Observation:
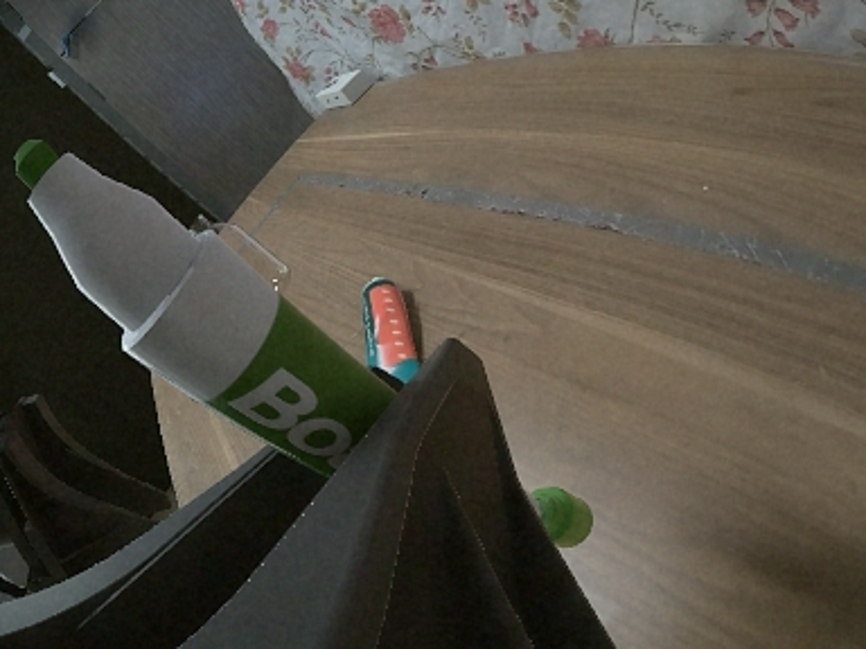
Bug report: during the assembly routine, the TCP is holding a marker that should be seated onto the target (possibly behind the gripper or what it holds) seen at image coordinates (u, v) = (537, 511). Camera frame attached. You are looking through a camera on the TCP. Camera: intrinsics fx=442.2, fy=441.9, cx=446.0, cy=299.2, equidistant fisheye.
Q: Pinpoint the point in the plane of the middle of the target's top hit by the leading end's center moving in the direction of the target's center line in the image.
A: [525, 525]
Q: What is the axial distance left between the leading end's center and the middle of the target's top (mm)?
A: 10.9
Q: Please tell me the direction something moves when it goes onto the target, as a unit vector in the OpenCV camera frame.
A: [0.53, 0.53, 0.66]
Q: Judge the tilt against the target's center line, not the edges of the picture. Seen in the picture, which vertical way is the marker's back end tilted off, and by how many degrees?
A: Up, 5.1°
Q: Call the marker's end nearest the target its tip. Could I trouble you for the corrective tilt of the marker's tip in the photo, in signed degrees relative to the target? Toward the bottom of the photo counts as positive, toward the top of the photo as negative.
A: -5.1°
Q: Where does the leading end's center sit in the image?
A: [508, 520]
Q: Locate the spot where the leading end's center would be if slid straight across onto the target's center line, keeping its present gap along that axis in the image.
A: [521, 505]
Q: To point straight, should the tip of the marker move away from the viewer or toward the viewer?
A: away
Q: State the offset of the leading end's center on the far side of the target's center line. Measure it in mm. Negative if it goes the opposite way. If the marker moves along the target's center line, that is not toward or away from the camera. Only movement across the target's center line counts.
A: +1.8
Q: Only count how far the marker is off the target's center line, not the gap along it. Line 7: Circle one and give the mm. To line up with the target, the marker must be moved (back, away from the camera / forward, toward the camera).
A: Forward, toward the camera, 1.8 mm
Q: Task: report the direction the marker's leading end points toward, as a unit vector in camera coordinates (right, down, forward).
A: [0.52, 0.61, 0.60]
